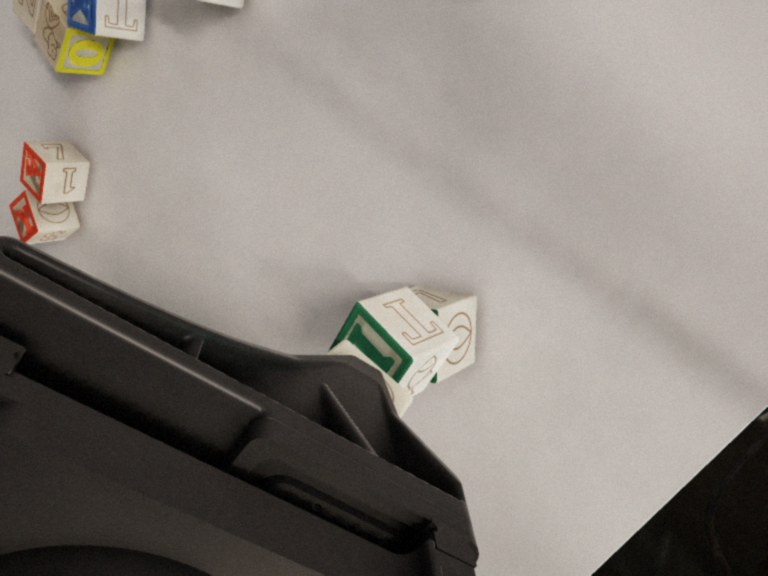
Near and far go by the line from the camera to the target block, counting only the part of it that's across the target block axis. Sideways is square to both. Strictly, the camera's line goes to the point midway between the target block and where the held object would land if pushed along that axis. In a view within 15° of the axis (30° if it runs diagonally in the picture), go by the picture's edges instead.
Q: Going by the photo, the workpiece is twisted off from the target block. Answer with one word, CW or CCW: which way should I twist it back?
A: CCW
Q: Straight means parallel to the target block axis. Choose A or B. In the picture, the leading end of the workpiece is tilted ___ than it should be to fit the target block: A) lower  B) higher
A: B
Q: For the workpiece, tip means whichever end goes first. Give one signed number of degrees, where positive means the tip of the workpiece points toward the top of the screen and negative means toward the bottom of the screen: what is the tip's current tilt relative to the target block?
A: 9
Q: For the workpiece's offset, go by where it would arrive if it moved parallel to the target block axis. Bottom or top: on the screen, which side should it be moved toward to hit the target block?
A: top
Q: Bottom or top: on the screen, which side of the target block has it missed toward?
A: bottom
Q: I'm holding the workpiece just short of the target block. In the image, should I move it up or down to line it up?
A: up
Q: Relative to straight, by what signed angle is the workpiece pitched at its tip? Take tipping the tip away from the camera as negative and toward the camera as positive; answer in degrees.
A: -20°
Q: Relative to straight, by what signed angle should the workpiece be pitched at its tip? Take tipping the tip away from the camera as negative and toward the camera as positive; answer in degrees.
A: +20°
